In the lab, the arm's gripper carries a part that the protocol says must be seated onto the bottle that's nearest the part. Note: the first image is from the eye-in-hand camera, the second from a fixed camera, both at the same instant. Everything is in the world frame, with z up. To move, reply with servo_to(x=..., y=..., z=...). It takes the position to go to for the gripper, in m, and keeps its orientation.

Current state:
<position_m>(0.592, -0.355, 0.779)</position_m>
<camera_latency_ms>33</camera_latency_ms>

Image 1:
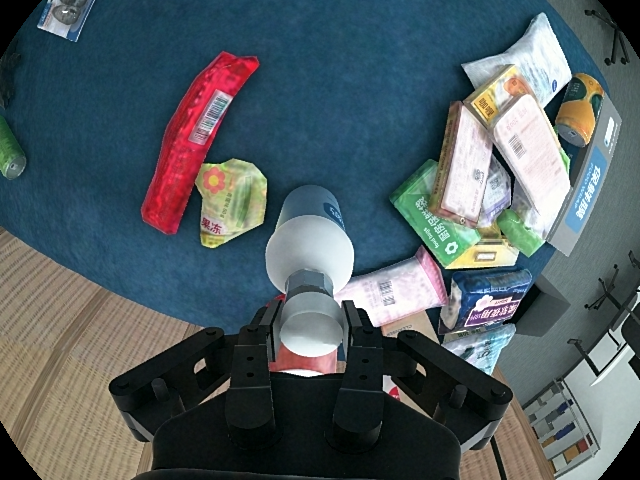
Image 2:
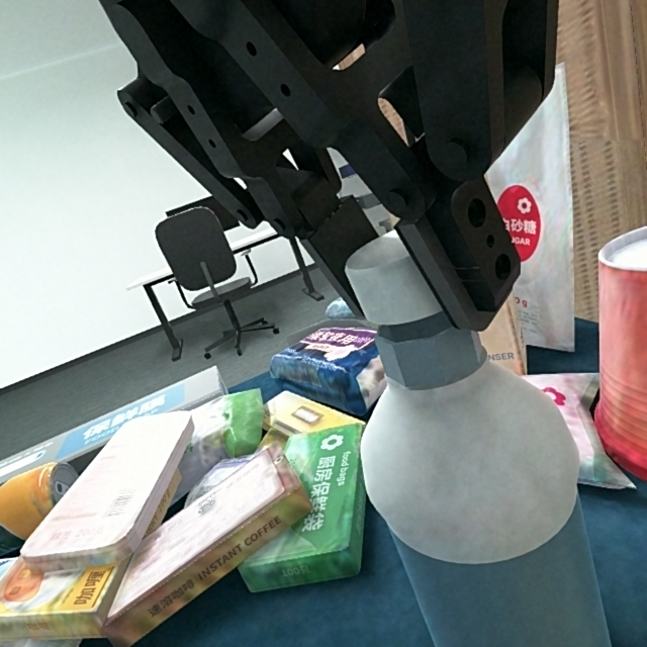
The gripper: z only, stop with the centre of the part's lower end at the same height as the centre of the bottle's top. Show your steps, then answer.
Now at (0.592, -0.355, 0.779)
Move by (0.000, 0.000, -0.007)
x: 0.592 + 0.000 = 0.592
y: -0.355 + 0.000 = -0.355
z: 0.779 - 0.007 = 0.772
Answer: servo_to(x=0.592, y=-0.355, z=0.772)
